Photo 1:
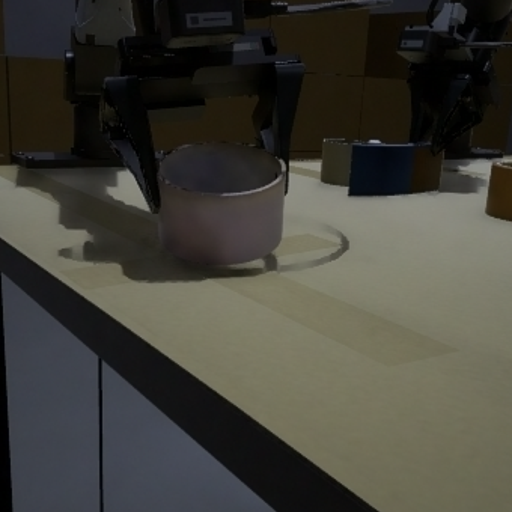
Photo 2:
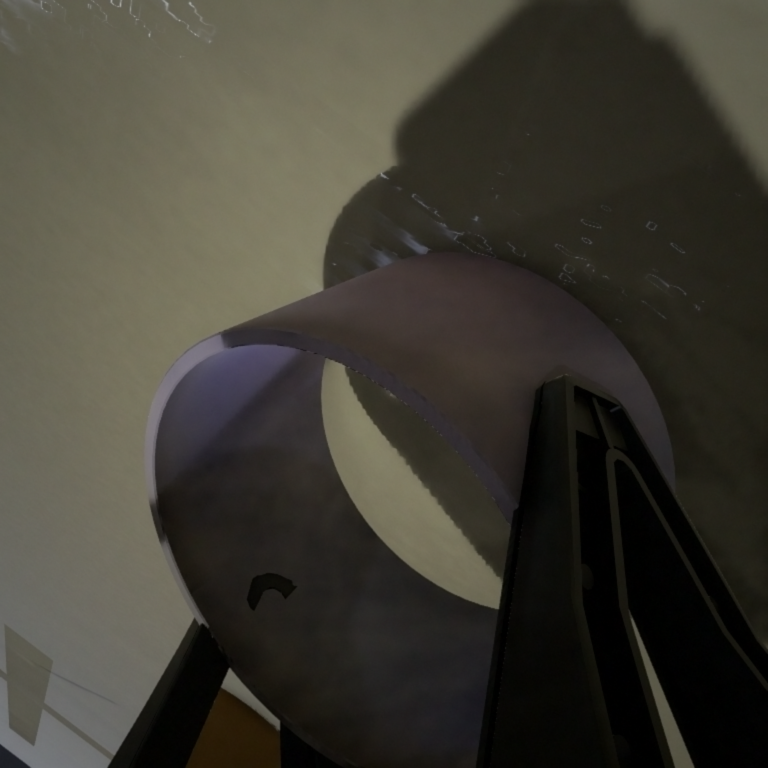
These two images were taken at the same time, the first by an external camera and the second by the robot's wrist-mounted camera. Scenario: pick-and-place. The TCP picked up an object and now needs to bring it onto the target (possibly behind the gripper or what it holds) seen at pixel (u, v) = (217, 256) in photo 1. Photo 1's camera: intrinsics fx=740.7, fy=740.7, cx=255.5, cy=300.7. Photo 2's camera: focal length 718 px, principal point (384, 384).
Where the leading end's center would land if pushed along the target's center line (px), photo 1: (219, 256)

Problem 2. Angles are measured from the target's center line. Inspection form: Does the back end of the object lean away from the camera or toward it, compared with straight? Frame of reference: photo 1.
The back end leans 18° toward the camera.

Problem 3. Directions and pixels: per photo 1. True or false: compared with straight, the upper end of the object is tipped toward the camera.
True

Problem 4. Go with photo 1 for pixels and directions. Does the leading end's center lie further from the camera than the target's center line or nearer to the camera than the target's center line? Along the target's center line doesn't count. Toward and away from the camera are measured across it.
Further

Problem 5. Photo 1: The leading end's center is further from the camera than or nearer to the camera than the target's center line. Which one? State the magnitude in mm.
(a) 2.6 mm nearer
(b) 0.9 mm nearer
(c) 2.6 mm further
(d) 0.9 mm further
d
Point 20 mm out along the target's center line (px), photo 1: (218, 227)
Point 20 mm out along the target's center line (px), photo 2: (464, 459)
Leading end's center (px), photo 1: (220, 232)
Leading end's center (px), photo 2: (467, 450)
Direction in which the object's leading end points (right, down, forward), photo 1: [-0.03, 0.82, 0.57]
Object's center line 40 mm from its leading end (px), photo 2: (349, 552)
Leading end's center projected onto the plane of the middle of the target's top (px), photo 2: (496, 400)

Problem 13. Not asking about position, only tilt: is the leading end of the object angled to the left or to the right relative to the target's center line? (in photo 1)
Right
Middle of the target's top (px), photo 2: (500, 396)
